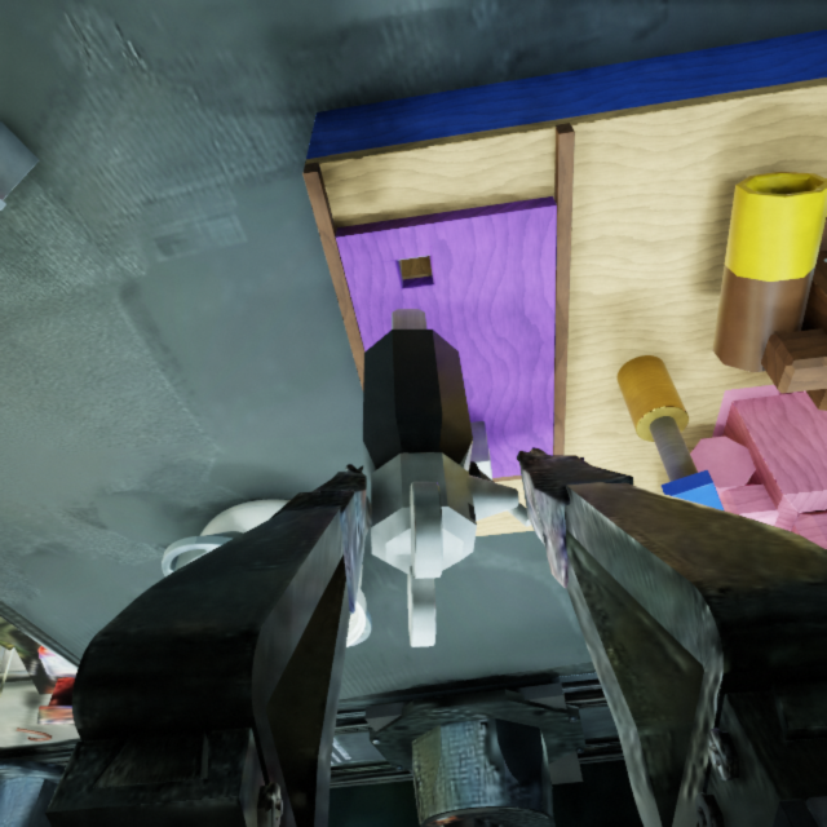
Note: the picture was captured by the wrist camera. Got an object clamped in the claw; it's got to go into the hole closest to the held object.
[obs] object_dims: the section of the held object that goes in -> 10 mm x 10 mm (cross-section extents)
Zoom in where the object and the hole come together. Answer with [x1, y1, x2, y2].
[280, 170, 540, 430]
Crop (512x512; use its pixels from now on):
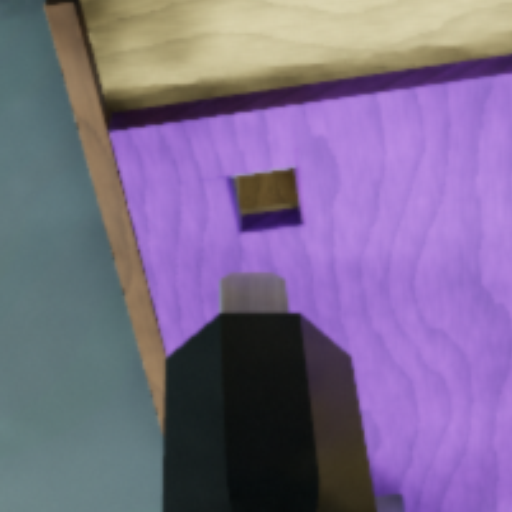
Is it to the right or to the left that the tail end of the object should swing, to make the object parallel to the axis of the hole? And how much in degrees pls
1° left
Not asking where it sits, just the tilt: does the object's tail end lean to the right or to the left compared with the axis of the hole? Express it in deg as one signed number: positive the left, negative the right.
-1
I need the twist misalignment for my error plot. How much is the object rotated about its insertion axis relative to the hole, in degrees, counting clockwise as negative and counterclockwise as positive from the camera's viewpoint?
-10°
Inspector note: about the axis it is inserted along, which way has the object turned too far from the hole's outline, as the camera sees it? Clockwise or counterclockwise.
clockwise
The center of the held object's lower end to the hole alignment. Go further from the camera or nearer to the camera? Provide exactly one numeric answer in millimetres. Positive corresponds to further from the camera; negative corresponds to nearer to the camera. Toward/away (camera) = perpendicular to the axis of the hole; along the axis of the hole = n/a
4.8
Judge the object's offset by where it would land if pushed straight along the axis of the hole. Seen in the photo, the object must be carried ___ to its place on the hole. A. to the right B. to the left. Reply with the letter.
A
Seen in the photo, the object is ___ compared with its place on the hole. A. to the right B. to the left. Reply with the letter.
B
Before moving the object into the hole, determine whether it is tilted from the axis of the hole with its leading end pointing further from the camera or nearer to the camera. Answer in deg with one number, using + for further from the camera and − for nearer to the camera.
2
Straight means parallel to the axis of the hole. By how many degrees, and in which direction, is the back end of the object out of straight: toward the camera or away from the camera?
2°, toward the camera
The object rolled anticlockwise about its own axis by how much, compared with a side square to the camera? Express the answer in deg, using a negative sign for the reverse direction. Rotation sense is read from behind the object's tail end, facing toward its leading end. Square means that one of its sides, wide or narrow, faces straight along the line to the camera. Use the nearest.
-4
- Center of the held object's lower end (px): [250, 291]
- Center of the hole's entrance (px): [266, 202]
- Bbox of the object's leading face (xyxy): [224, 269, 277, 313]
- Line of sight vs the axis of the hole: 33°
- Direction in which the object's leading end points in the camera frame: [-0.05, -0.68, 0.74]
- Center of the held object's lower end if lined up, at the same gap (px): [272, 315]
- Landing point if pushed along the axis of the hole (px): [247, 179]
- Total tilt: 3°
